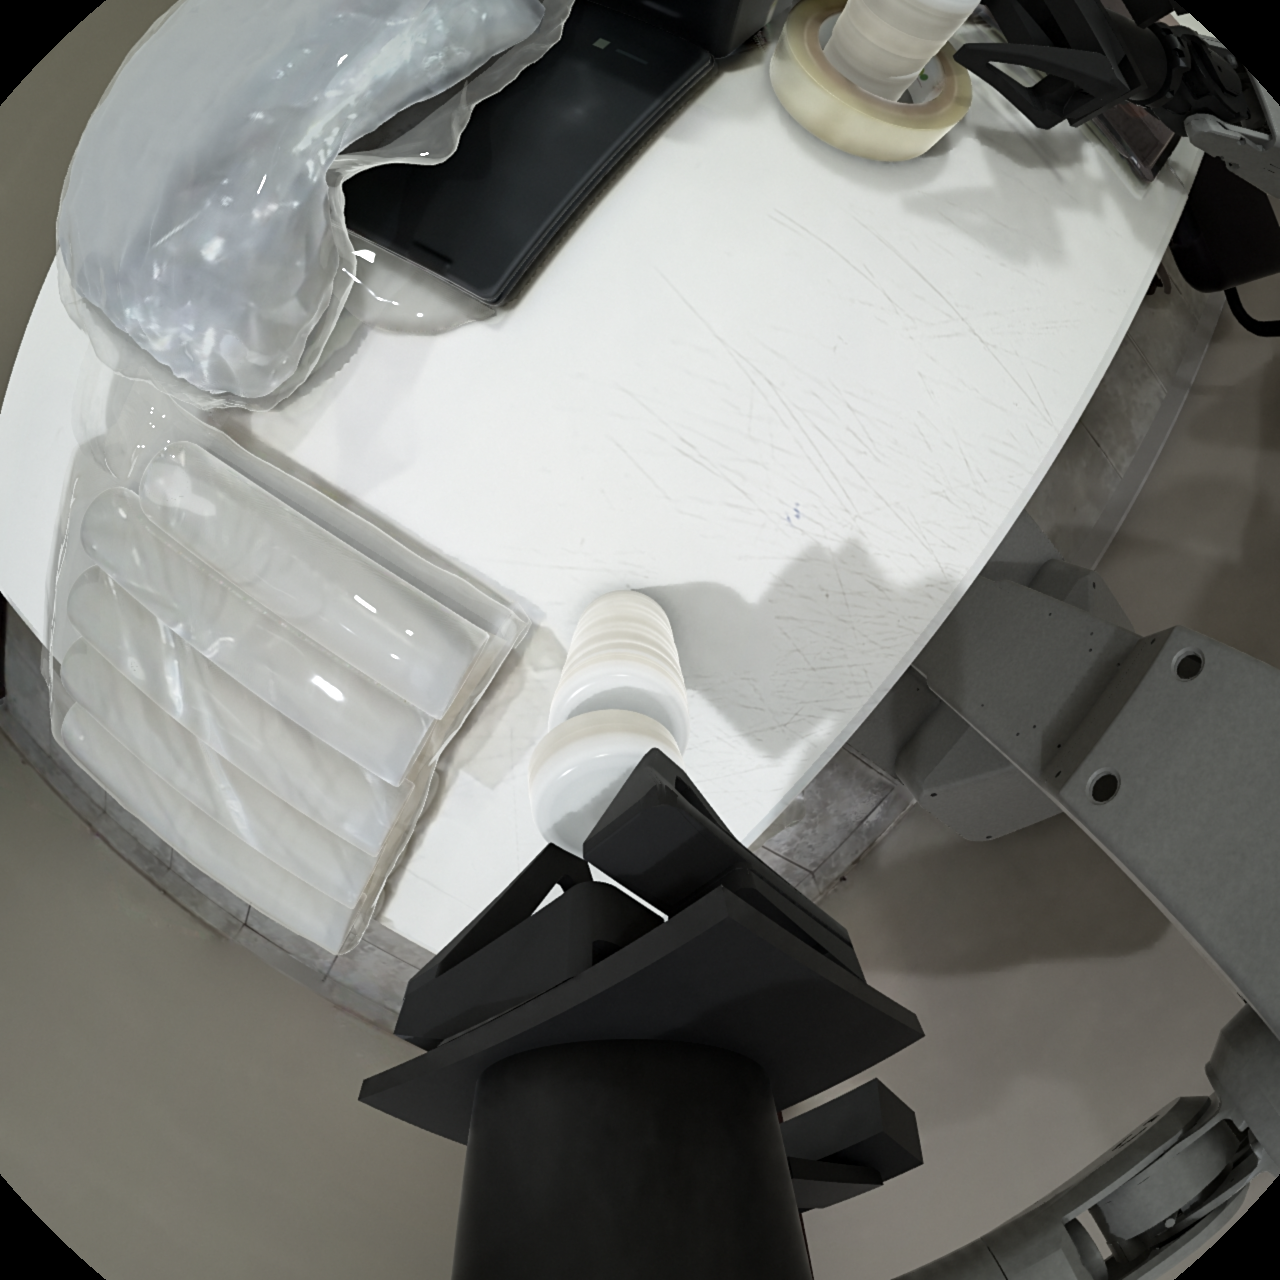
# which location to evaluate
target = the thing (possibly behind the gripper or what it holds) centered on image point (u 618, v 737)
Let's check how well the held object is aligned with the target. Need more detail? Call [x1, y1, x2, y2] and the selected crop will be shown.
[470, 640, 750, 920]
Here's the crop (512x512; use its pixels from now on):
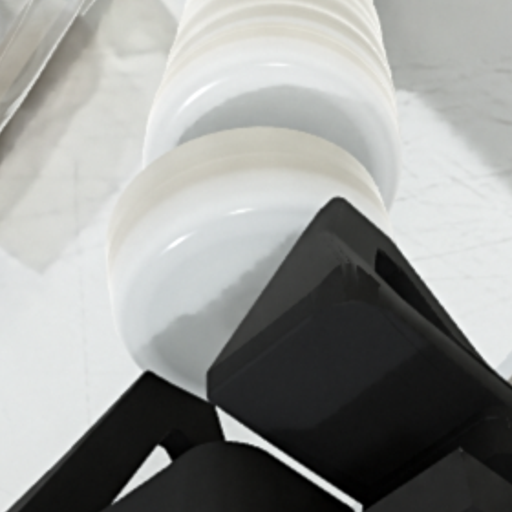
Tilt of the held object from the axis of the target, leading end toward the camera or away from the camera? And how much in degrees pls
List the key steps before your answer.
If it were straight, the held object would be seen about 31° from end-on
It's seen about 42° from end-on
Its rear end leans 42 - 31 = 11° away from the camera, so its leading end points toward the camera
So: toward, 11°
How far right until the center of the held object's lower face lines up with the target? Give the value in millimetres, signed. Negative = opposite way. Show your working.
Leading end at x=246, y=241, target at x=271, y=177
Gap along the axis ≈ 12.8 mm
Pushed straight on, it lands at x=249, y=209
Its miss has a component of 20.2 px left
Scale that way ≈ 5.03 px/mm
Offset = 20.2 / 5.03 = 4.0 mm
So: 4.0
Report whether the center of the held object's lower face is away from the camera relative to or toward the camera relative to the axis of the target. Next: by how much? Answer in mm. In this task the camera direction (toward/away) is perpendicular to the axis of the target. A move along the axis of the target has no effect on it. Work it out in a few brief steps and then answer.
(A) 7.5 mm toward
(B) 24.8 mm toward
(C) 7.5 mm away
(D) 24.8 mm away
Leading end at x=246, y=241, target at x=271, y=177
Gap along the axis ≈ 12.8 mm
Pushed straight on, it lands at x=249, y=209
Its miss has a component of 32.9 px away from the camera
Scale that way ≈ 4.4 px/mm
Offset = 32.9 / 4.4 = 7.5 mm
So: C
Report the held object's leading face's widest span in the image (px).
281 px
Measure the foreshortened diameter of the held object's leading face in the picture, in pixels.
207 px
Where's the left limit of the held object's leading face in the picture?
x=105, y=248
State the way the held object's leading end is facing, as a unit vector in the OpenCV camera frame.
[-0.19, -0.47, 0.86]
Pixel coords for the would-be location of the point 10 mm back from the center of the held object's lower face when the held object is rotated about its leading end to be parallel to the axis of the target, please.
x=244, y=269
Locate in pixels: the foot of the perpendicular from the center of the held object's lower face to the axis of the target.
x=270, y=209
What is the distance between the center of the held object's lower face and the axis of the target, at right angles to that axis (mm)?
8.5 mm
